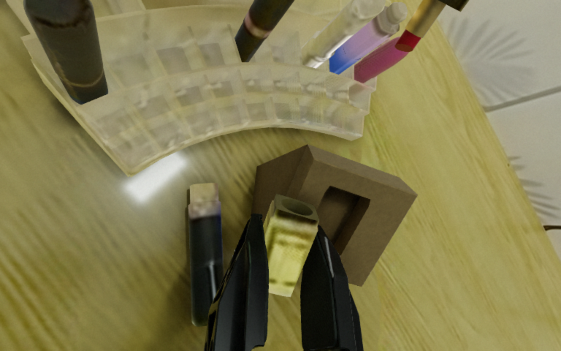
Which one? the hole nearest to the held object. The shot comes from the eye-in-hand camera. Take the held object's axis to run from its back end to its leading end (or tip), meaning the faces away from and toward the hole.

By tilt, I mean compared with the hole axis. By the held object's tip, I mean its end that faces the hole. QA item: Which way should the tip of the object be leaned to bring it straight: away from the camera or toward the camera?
The tip should be leaned 5° toward the camera.
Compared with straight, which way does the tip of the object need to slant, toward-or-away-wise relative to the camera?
Toward the camera
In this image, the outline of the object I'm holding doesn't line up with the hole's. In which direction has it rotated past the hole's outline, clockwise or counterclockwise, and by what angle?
Counterclockwise, 2°.
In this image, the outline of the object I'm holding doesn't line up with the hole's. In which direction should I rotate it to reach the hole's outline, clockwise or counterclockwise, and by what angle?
Clockwise, 2°.
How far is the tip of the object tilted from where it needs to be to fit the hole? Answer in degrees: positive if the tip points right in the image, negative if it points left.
-2°
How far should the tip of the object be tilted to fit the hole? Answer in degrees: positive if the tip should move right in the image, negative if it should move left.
+2°
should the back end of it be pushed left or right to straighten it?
left
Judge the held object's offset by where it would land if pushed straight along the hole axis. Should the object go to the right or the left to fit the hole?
It should go to the right.
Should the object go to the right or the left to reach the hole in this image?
The right
